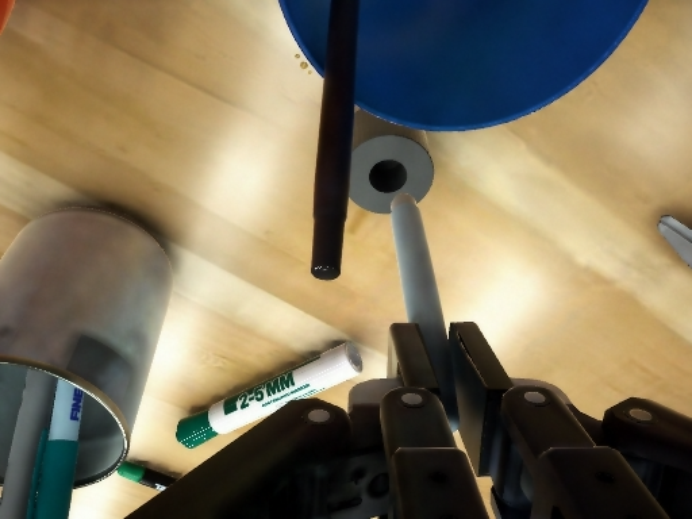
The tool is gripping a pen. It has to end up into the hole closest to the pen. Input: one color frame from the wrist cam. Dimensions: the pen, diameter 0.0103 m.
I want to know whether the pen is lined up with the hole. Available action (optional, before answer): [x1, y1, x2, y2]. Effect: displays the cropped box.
[320, 110, 460, 250]
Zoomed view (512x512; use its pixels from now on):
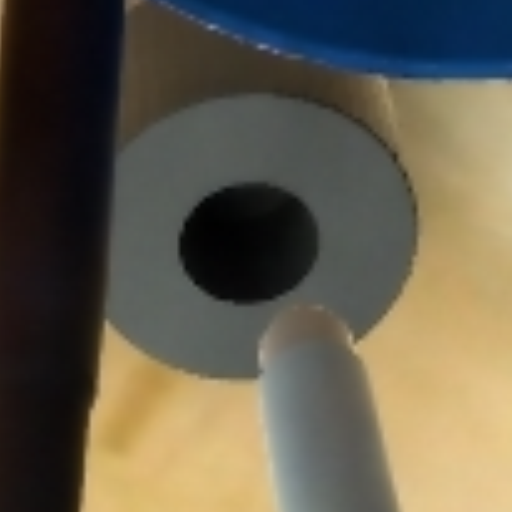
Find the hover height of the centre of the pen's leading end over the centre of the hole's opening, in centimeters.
1.6
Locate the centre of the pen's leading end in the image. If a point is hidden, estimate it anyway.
(297, 302)
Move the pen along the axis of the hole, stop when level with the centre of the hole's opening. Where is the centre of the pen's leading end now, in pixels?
(284, 220)
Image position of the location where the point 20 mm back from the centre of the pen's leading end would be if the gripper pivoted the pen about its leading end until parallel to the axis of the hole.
(315, 421)
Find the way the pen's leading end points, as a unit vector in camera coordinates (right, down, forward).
[-0.03, -0.61, 0.79]
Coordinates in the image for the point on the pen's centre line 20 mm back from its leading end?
(319, 420)
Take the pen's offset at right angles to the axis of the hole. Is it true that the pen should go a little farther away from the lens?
Yes
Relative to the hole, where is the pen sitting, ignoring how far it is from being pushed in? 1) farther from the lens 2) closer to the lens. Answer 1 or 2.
2
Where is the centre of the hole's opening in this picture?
(249, 244)
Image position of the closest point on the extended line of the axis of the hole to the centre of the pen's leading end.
(259, 327)
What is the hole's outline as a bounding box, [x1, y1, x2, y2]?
[178, 183, 319, 303]
